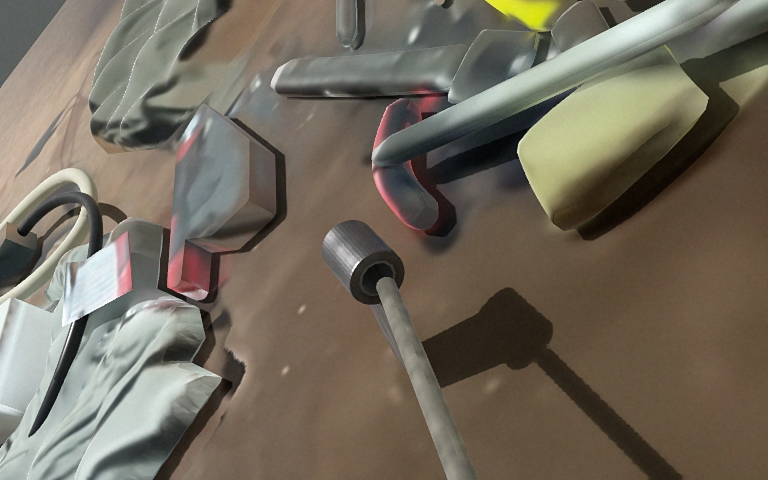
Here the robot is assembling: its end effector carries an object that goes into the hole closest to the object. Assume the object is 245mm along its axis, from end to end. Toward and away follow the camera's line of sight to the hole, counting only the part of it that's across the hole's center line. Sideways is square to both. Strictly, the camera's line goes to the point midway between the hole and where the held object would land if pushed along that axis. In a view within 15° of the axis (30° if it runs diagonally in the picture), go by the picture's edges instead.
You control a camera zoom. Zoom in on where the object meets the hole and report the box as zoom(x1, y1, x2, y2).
zoom(370, 230, 490, 350)
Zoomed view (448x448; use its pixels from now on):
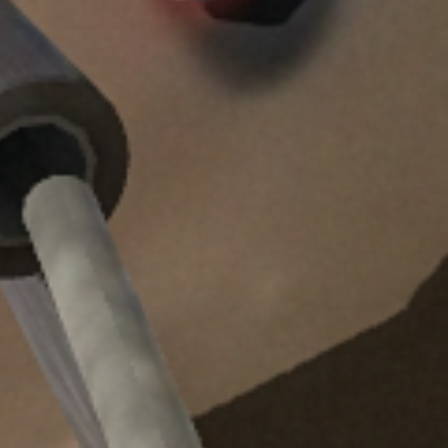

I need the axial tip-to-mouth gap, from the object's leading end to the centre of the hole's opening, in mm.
4.7 mm

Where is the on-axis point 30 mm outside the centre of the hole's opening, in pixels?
(227, 400)

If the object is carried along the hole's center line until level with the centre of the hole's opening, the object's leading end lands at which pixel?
(31, 177)

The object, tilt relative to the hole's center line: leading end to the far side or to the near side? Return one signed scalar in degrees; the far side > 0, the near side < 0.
+14

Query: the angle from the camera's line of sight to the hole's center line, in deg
38°

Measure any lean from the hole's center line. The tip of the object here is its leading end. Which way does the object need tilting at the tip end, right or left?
Left

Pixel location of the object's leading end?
(60, 209)

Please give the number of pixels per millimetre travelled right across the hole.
14.4

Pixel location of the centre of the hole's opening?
(28, 180)

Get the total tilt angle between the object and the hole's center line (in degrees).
17°
